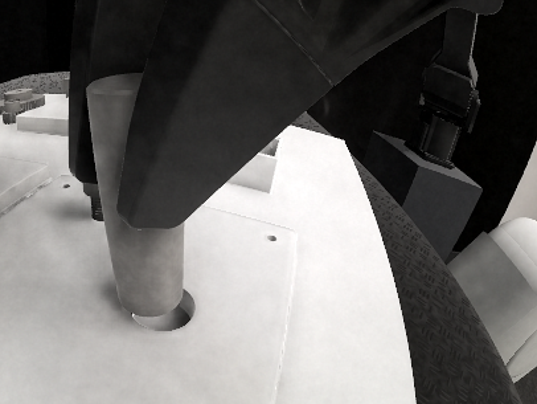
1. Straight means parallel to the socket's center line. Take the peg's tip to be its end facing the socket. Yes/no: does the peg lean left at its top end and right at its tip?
yes

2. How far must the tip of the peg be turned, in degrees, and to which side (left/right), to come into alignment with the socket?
4 degrees, left

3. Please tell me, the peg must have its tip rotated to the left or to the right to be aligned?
To the left.

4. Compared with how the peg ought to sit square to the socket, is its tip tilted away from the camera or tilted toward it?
Away from the camera

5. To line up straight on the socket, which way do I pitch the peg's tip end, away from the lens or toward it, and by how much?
Toward the lens, 3°

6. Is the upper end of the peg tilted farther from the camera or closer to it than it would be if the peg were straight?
closer

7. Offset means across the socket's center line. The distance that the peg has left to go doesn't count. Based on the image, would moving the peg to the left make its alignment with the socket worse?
Yes

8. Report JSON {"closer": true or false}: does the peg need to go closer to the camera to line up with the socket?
{"closer": false}
